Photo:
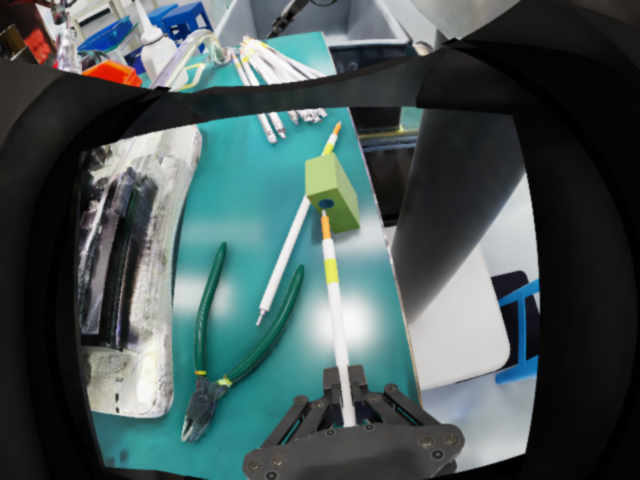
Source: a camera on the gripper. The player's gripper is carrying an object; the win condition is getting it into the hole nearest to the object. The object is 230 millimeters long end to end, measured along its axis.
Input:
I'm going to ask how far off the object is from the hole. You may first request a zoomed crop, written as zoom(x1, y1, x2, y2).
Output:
zoom(270, 160, 370, 260)
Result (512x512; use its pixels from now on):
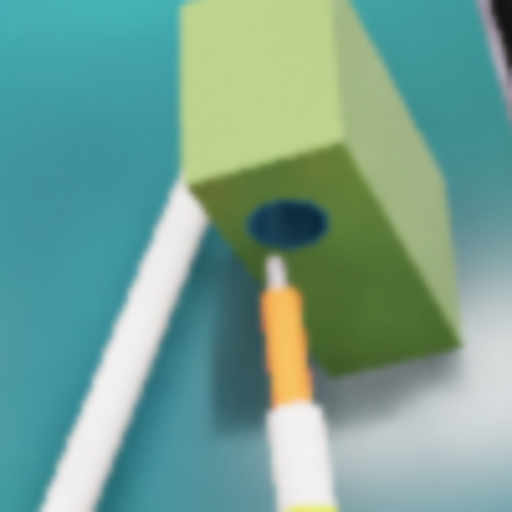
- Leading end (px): (275, 260)
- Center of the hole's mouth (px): (288, 224)
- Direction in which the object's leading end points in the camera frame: [-0.10, -0.87, 0.48]
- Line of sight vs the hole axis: 54 degrees
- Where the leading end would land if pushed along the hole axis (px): (274, 246)
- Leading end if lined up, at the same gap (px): (288, 239)
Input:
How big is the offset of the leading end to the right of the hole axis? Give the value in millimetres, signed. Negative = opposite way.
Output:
-2.1
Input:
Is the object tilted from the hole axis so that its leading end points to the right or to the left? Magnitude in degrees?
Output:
Left, 4 degrees
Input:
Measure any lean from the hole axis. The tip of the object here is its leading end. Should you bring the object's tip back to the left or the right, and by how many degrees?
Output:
The right, 4°
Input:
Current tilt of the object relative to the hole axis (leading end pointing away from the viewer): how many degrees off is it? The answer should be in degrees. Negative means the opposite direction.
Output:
0
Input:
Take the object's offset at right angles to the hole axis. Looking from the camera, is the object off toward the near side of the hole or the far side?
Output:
Far side
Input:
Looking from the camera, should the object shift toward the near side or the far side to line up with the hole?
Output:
Near side
